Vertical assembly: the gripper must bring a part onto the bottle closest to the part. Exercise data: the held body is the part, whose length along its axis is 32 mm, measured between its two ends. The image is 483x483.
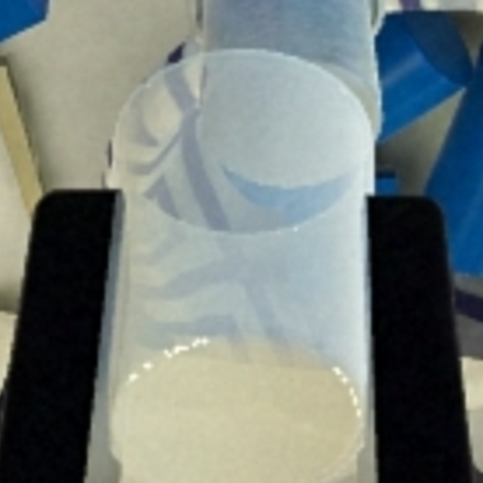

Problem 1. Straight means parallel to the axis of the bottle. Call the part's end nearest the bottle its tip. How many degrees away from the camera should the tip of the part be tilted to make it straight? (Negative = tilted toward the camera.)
-2°

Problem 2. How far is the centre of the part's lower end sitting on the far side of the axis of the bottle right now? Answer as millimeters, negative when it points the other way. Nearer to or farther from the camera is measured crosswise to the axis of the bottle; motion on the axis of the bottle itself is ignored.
+1

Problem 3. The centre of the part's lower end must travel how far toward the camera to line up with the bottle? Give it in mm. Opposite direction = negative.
+1

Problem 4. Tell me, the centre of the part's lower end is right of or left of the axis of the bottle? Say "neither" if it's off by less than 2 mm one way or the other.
left

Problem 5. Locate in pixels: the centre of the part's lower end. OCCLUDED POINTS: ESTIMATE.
(243, 147)

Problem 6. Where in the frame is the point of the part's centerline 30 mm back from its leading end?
(237, 411)

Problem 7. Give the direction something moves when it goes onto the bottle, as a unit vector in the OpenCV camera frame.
[-0.05, -0.59, 0.81]

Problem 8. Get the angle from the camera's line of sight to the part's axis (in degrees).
43°

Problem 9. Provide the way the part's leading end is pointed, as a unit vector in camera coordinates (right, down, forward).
[-0.04, -0.57, 0.82]

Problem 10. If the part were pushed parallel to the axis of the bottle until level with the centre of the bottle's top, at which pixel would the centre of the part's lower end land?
(243, 139)
